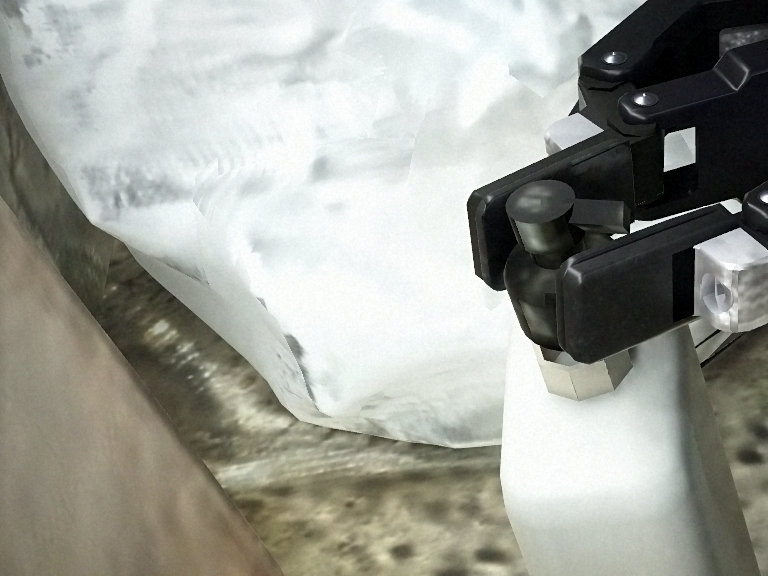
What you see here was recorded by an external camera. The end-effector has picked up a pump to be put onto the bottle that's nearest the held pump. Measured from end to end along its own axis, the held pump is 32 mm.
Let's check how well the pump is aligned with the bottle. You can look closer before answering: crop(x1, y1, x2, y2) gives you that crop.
crop(400, 140, 710, 450)
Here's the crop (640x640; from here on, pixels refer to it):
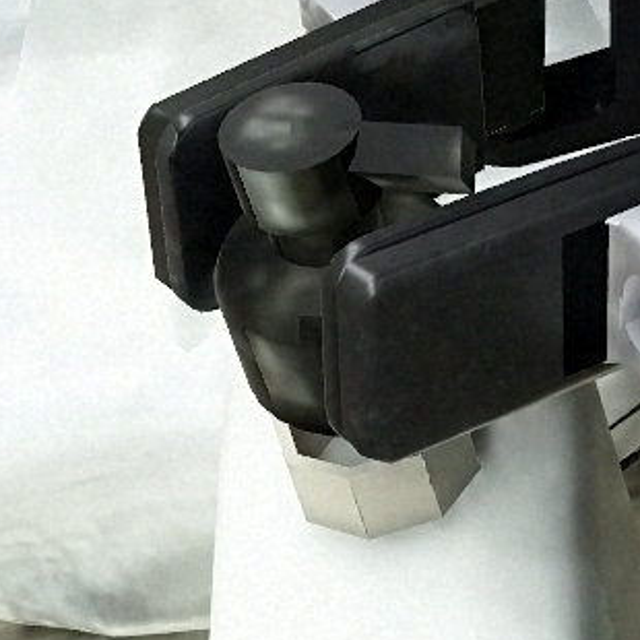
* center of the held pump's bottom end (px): [372, 359]
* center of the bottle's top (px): [364, 409]
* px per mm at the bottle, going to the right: 9.9
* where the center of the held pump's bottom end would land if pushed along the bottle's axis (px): [404, 454]

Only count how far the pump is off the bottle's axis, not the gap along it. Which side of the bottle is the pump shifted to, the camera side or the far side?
The camera side, 8 mm.

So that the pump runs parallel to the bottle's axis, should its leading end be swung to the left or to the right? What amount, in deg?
left, 1.2°
